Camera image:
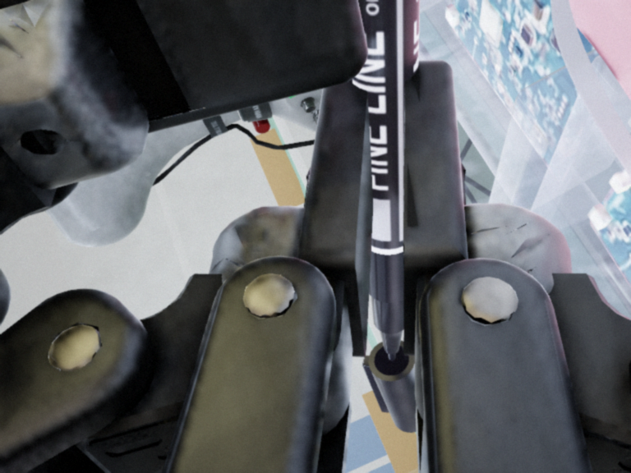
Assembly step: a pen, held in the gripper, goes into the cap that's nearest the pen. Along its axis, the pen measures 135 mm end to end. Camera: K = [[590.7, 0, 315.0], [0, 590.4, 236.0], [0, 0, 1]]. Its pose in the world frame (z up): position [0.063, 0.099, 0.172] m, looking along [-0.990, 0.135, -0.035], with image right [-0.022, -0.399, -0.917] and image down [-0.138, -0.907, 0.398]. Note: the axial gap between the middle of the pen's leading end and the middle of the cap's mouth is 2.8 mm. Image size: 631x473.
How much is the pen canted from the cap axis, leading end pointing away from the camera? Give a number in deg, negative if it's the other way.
-3
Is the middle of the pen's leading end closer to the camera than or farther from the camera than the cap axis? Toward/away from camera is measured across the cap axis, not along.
Closer
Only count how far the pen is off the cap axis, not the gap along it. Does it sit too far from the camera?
No.
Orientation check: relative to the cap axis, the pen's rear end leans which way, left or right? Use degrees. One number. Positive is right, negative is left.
+9
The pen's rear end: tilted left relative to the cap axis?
No
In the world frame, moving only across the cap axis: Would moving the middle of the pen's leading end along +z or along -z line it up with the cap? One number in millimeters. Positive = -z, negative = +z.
+0.1
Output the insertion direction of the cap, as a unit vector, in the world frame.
[-0.82, -0.58, -0.01]
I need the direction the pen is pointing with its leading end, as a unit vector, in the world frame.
[-0.79, -0.59, 0.16]
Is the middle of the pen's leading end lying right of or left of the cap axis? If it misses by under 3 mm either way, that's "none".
none
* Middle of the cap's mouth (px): (391, 359)
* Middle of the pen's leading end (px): (392, 359)
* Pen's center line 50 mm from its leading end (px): (387, 193)
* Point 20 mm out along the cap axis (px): (376, 313)
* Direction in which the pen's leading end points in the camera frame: [0.11, 0.71, 0.70]
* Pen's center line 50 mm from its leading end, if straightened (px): (344, 215)
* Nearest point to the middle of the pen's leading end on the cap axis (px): (389, 353)
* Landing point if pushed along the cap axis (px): (393, 365)
